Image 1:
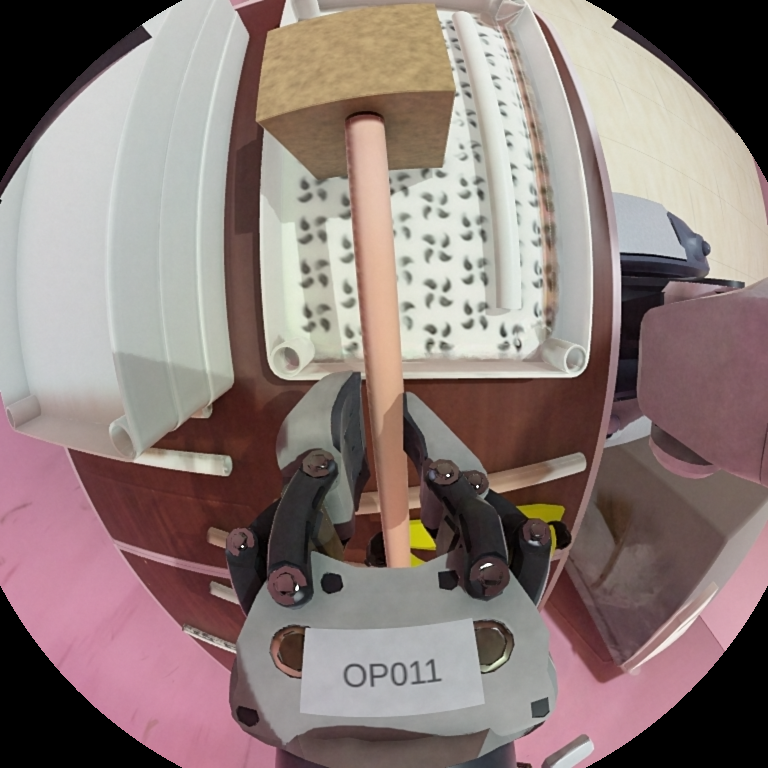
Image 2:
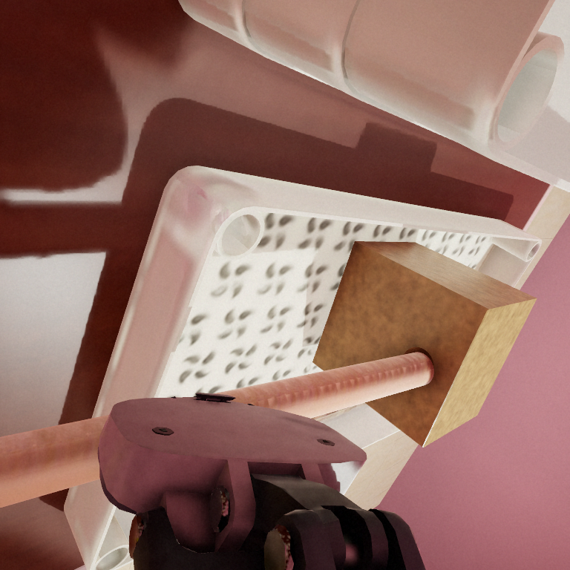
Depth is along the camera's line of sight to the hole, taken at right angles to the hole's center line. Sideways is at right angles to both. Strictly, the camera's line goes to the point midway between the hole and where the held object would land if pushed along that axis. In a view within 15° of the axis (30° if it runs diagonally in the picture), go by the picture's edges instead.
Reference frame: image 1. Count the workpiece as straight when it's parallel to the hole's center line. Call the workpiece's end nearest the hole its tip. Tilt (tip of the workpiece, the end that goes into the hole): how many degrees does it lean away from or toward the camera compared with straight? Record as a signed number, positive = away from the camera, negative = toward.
-5°
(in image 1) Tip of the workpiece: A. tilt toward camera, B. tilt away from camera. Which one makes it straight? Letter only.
B
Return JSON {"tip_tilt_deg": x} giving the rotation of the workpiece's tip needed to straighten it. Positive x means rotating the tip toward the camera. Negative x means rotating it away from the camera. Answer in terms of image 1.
{"tip_tilt_deg": -5}
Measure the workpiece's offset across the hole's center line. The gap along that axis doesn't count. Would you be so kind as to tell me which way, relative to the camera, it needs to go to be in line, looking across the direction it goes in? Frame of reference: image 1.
Away from the camera
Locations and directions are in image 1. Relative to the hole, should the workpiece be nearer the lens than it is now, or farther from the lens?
Farther
